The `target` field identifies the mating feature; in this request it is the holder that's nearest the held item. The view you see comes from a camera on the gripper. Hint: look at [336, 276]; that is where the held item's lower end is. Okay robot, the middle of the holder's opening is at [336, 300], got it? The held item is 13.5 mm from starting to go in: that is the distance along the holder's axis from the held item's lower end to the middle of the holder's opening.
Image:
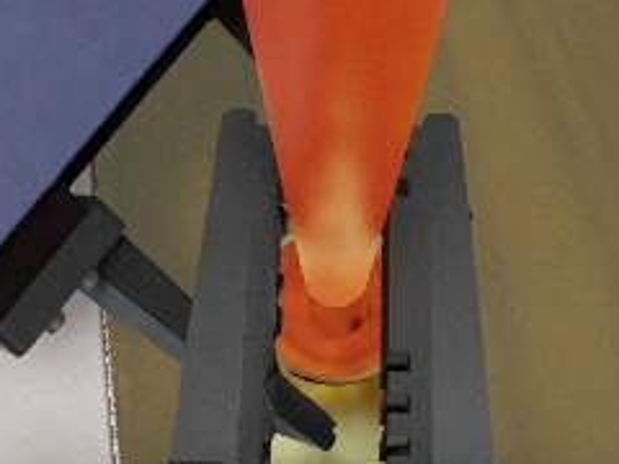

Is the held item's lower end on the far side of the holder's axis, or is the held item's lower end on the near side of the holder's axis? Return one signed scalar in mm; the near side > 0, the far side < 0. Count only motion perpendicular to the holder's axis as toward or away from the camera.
+0.5
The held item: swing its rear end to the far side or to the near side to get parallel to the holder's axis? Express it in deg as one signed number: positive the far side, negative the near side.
+16
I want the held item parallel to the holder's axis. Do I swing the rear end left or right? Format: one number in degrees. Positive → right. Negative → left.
0
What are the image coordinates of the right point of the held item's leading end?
[367, 278]
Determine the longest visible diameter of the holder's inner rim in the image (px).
155
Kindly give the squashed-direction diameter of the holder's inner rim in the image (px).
142
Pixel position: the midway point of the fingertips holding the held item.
[339, 153]
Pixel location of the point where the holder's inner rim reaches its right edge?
[413, 302]
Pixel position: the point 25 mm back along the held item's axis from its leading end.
[336, 260]
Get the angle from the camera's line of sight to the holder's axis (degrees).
21
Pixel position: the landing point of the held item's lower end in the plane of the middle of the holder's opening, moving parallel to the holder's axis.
[334, 302]
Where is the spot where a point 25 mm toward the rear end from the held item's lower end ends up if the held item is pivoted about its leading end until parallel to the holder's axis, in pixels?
[338, 219]
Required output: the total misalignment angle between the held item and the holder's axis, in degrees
16
